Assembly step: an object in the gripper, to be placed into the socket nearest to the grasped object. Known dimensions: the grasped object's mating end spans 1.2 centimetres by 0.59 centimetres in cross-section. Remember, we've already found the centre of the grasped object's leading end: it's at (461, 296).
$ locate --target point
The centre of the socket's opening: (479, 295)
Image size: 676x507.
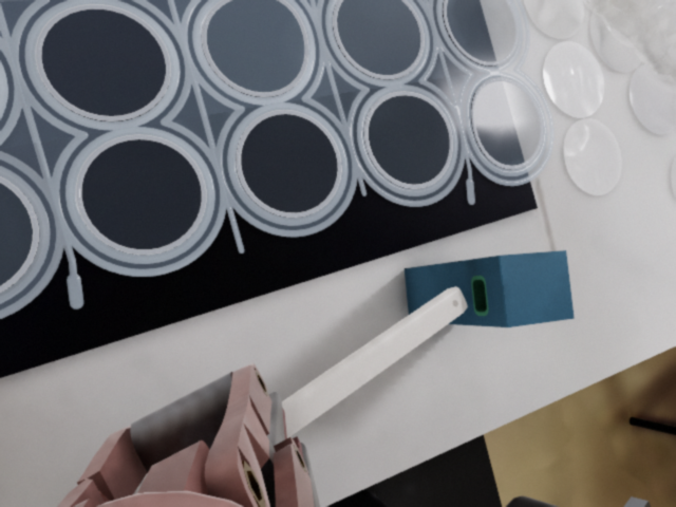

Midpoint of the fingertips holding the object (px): (264, 439)
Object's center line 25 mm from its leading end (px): (422, 323)
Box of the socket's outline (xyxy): [472, 279, 486, 312]
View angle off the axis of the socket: 53 degrees
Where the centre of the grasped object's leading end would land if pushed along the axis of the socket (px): (479, 294)
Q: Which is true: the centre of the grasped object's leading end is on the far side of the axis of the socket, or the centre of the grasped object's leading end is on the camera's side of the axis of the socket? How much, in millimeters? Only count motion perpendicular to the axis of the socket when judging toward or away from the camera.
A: 0 mm
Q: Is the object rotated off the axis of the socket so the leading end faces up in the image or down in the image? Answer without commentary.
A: Up
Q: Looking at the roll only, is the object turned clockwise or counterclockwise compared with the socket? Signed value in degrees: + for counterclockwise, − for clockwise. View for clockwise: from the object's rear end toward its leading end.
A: 2
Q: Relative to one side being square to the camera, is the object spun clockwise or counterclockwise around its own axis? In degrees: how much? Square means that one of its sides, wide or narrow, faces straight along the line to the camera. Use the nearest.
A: Clockwise, 19 degrees
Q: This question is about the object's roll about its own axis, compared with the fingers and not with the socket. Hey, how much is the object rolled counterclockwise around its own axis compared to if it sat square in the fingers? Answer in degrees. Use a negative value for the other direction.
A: 0
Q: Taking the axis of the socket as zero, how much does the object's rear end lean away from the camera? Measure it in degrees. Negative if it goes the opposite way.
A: -8
